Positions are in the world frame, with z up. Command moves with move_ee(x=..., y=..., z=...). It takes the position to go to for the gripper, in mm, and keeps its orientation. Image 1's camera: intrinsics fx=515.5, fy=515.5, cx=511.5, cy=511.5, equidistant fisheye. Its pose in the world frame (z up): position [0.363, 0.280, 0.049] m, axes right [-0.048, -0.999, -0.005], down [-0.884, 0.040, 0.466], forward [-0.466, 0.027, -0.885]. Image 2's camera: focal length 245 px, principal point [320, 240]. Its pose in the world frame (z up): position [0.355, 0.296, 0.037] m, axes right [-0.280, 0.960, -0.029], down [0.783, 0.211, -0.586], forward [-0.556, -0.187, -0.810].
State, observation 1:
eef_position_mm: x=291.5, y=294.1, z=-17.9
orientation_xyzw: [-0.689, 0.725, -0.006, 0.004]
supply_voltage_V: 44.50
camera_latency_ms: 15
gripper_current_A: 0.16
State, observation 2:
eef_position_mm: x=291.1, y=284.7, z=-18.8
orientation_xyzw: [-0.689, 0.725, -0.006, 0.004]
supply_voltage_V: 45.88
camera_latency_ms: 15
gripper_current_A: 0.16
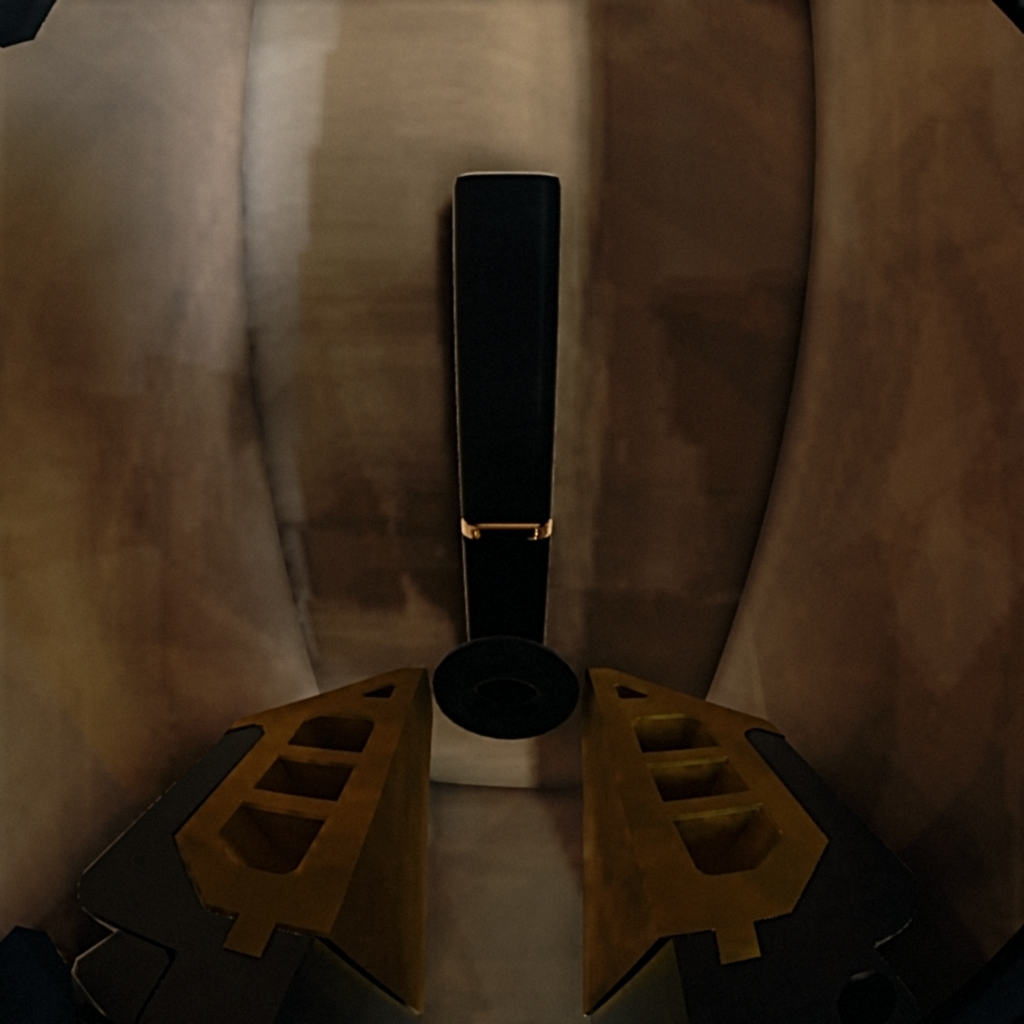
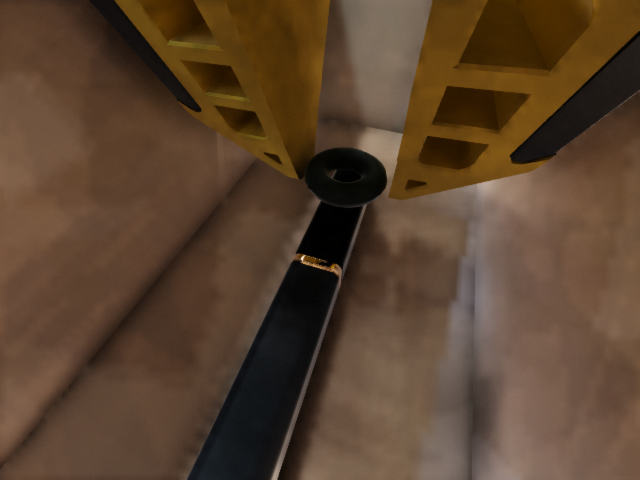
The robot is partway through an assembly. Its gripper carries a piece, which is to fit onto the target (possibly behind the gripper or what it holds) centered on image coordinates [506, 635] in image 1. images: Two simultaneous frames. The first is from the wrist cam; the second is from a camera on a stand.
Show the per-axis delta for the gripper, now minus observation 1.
x=-0.4, y=-9.4, z=-0.9
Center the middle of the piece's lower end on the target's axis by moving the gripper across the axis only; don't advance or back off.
move_ee(x=298.0, y=284.5, z=-18.8)
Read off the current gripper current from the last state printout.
0.16 A
